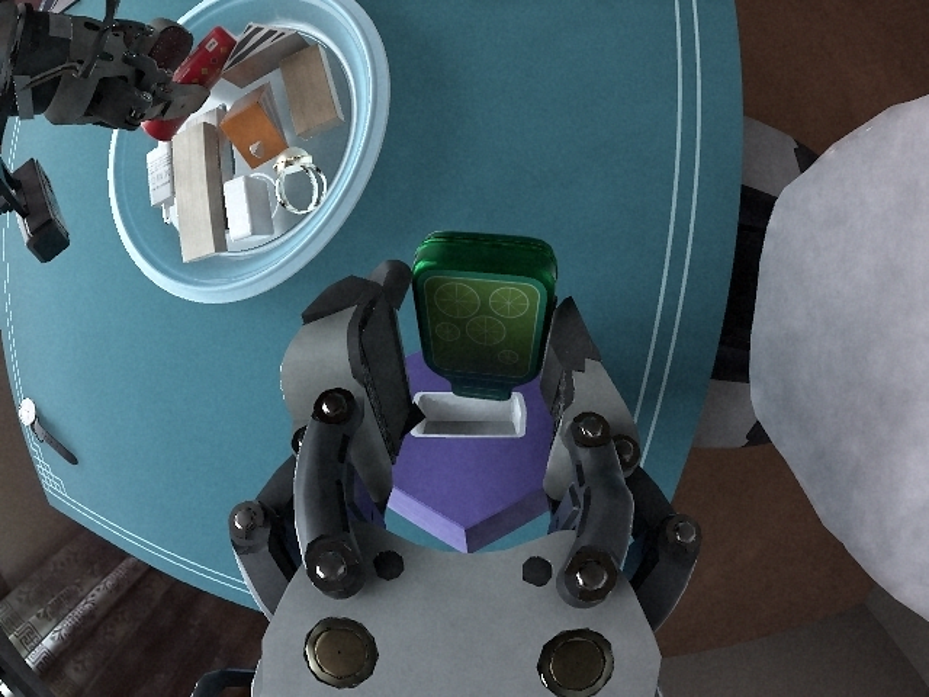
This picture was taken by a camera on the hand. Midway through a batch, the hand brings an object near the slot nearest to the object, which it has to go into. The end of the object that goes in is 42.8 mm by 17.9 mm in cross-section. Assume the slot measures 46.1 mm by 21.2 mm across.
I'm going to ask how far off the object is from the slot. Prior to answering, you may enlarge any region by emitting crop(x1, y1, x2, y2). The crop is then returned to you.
crop(320, 190, 630, 500)
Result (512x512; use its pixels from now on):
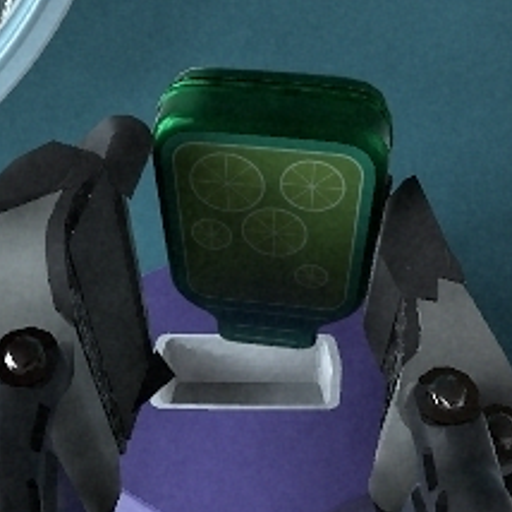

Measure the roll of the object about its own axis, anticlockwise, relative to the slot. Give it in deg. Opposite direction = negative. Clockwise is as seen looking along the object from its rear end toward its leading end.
-7

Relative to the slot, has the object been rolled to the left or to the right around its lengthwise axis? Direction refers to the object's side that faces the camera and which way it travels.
left

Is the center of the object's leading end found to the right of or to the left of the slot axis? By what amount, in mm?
7 mm right

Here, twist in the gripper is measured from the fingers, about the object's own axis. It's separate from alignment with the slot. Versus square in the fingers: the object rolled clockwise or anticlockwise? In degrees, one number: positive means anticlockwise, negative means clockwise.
-6

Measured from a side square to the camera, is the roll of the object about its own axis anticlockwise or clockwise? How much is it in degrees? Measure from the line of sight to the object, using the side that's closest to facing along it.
7° clockwise

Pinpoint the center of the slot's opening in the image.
x=245, y=370

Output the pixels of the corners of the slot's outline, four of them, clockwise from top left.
x=163, y=337, x=329, y=337, x=333, y=405, x=155, y=403

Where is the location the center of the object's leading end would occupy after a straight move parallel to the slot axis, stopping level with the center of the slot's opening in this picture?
x=270, y=370

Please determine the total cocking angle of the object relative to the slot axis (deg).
1
